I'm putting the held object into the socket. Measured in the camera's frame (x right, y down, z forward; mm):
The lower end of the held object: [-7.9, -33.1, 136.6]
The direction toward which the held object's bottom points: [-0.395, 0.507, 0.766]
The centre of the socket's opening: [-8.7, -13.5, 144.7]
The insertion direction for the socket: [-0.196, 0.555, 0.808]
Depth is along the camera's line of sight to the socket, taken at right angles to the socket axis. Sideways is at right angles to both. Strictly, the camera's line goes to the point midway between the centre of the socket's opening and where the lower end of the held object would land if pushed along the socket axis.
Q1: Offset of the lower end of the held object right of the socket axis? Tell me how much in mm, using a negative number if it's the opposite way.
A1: -4
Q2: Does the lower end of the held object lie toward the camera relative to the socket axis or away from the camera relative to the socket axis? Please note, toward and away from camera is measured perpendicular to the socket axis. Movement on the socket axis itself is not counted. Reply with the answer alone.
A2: Away
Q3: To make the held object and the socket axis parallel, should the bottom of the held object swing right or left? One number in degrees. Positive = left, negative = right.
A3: -12
